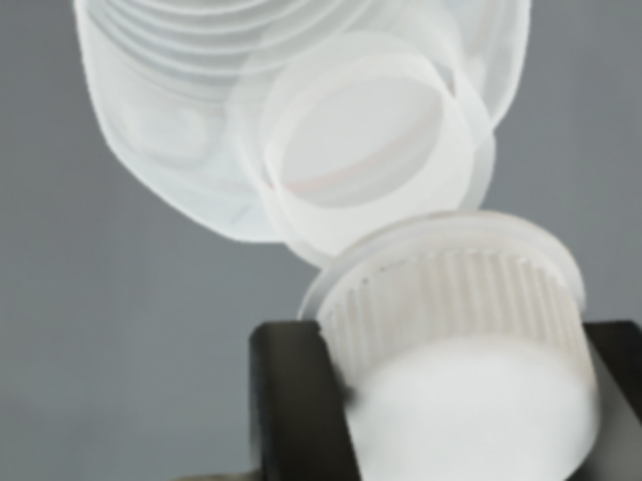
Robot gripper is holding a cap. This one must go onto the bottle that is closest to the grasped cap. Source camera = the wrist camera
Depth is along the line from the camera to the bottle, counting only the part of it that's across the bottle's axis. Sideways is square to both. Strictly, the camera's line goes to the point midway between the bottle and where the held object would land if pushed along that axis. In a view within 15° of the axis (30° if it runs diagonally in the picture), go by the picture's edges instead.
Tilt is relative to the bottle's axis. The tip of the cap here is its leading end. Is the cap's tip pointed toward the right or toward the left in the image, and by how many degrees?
Toward the right, 10°
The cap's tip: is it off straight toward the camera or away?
Toward, by 12°.
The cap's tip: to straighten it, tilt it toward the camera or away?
Away, by 12°.
